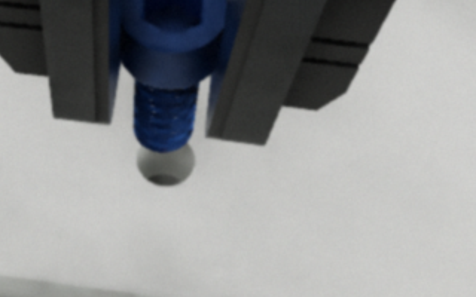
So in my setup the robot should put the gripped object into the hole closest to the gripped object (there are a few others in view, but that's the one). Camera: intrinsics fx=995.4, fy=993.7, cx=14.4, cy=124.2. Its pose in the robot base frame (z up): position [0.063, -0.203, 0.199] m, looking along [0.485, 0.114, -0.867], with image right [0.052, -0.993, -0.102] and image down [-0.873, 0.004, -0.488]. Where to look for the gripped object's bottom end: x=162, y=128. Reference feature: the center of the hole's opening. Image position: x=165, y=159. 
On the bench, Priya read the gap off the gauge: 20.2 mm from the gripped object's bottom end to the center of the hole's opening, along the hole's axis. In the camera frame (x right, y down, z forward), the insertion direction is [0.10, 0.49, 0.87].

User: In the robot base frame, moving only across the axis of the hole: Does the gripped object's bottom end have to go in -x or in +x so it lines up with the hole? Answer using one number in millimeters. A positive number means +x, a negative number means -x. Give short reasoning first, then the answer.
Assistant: Move right ≈ 0.7 mm, along [-0.07, -1.00, 0.00]
Move away from the camera ≈ 5.7 mm, along [1.00, -0.07, 0.00]
x: 0.7 × -0.07 + 5.7 × 1.0 = 5.7 mm
Answer: 5.7
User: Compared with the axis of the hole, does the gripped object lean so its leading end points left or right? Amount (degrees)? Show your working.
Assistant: Leading end at x=162, y=128
20 mm back along its center line: x=169, y=47
If it were straight, that would be at x=167, y=48
The difference has a component of 2.0 px right
At about 8.42 px/mm, that's 2.0 / 8.42 = 0.2 mm
Its top leans asin(0.2 / 20) = 1° that way, so its leading end points left
Answer: 1° left
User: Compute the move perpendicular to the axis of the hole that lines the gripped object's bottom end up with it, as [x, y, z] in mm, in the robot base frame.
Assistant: [5.6, -1.1, 0.0]
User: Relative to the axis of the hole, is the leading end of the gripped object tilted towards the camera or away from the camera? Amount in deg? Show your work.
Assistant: Leading end at x=162, y=128
20 mm back along its center line: x=169, y=47
If it were straight, that would be at x=167, y=48
The difference has a component of 1.4 px away from the camera
At about 6.94 px/mm, that's 1.4 / 6.94 = 0.2 mm
Its top leans asin(0.2 / 20) = 1° that way, so its leading end points towards the camera
Answer: 1° towards
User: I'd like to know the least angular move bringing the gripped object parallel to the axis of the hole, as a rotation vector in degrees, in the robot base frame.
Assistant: [-1, -1, 0]
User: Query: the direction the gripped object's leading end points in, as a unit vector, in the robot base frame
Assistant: [-0.01, 0.01, -1.00]
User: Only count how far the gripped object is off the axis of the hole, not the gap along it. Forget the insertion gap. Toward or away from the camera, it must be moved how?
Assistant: Away from the camera
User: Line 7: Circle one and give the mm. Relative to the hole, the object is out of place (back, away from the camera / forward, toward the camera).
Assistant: Forward, toward the camera, 5.7 mm
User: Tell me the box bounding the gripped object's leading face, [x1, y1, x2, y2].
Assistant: [132, 103, 193, 155]
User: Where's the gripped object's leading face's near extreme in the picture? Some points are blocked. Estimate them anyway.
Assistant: x=161, y=155
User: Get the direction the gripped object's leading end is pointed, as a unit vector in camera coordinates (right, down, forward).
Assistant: [0.09, 0.50, 0.86]
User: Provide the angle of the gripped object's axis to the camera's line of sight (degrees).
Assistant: 30
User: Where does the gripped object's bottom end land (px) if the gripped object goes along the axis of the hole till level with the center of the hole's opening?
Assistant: x=159, y=191
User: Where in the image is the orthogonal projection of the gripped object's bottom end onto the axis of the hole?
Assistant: x=169, y=93
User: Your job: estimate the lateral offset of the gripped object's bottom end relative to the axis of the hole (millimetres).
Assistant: 5.7
